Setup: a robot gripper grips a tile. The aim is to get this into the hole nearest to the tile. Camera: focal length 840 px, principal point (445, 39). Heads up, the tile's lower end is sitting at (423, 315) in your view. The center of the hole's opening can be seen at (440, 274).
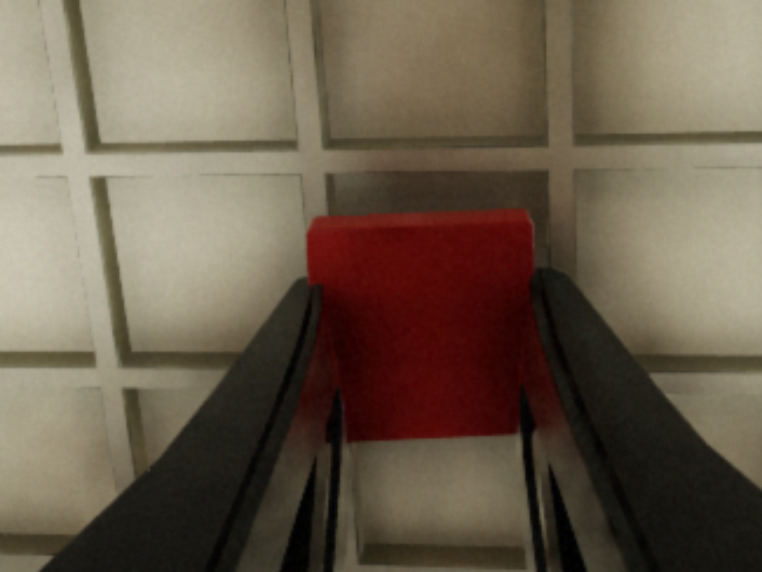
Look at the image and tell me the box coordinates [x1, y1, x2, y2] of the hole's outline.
[326, 171, 551, 371]
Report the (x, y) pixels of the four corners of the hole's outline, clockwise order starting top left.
(326, 173), (547, 171), (551, 371), (342, 369)
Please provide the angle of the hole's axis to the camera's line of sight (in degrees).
29.0°
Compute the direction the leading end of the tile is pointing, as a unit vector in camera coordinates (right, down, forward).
[-0.03, -0.12, 0.99]
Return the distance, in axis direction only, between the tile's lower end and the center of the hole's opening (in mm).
5 mm
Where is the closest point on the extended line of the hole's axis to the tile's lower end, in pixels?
(436, 296)
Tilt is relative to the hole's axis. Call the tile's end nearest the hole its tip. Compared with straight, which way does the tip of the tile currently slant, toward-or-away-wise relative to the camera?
Away from the camera
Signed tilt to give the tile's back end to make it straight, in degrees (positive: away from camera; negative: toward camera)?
+7.3°
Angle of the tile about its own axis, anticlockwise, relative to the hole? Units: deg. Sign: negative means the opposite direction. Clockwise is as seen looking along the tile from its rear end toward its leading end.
-1.0
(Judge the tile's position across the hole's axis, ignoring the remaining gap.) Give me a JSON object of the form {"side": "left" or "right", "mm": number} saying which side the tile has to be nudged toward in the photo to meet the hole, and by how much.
{"side": "right", "mm": 1}
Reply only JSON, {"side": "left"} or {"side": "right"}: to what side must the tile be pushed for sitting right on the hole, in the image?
{"side": "right"}
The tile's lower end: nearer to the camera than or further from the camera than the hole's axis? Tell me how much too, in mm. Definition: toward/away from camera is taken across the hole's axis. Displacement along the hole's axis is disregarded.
further, 3 mm
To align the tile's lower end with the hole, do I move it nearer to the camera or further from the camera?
nearer
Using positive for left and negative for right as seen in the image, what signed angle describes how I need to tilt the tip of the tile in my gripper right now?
-5.6°
